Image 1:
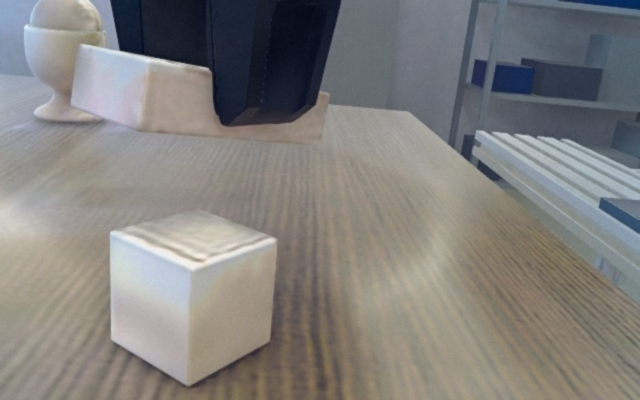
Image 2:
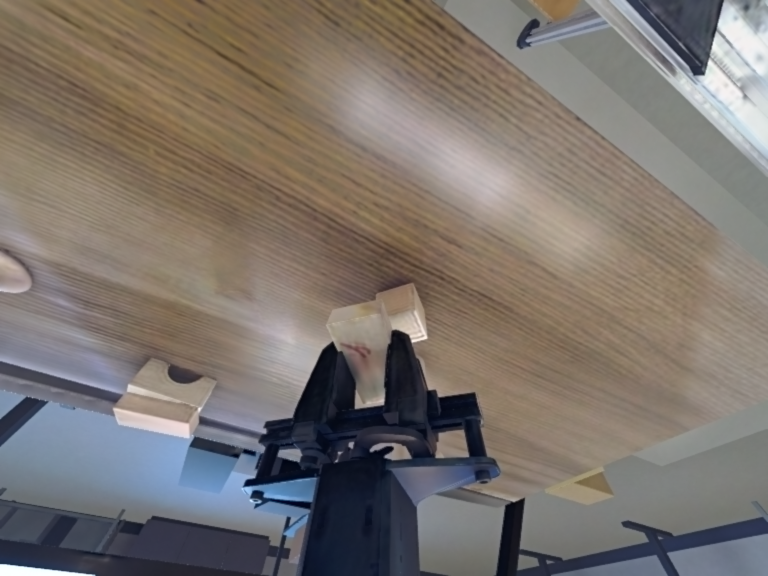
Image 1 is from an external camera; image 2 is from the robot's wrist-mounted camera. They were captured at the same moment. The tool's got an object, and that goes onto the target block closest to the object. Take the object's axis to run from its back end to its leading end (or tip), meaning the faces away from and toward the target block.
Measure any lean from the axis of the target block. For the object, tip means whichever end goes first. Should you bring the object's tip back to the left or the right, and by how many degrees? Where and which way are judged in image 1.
The right, 7°
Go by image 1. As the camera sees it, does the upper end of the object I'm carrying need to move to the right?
No
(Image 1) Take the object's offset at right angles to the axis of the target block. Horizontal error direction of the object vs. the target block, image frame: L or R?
R
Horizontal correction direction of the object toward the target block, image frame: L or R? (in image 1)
L
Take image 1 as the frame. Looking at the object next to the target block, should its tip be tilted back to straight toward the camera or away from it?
Its tip should be tilted back away from the camera.
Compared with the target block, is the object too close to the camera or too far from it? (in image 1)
Too far
